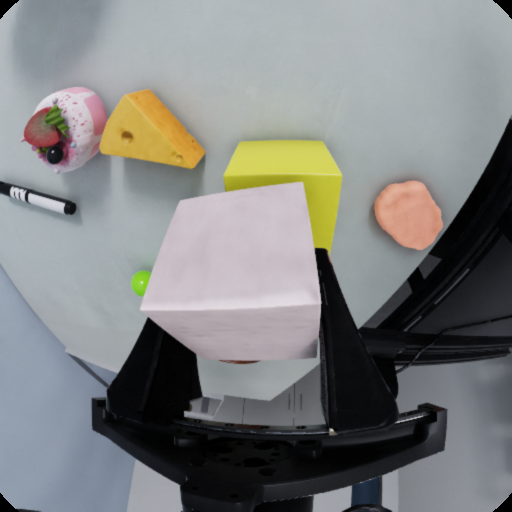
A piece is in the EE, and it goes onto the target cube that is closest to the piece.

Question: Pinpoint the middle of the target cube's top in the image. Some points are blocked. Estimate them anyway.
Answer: x=283, y=222
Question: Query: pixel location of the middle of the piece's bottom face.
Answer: x=251, y=234
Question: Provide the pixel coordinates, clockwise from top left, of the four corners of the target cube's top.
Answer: x=222, y=174, x=343, y=174, x=329, y=261, x=235, y=260
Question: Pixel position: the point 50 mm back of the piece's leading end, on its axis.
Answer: x=244, y=320
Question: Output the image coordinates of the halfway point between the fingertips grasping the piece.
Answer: x=246, y=265
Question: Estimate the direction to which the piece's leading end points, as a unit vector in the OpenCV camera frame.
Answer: [0.04, -0.77, 0.63]
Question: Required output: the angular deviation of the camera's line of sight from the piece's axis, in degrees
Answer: 45.7°
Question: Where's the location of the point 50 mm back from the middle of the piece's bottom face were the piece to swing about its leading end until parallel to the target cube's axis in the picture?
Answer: x=239, y=313
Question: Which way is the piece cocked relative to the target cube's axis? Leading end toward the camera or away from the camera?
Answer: toward
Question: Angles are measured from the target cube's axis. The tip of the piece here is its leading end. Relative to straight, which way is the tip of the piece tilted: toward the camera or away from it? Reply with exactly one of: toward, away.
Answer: toward
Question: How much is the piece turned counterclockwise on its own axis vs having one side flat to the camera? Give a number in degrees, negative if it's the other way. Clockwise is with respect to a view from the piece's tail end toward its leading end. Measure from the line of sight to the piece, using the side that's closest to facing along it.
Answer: 15.6
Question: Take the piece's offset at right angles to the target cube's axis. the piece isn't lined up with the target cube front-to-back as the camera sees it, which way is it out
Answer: back, away from the camera
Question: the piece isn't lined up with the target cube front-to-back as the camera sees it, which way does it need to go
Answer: forward, toward the camera
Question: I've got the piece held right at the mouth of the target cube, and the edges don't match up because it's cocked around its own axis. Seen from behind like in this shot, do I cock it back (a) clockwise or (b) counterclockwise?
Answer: a
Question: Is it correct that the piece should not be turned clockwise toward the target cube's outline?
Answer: No
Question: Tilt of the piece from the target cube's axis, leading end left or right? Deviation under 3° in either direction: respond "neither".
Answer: neither
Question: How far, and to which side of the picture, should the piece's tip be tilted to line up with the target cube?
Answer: 1.9° to the right
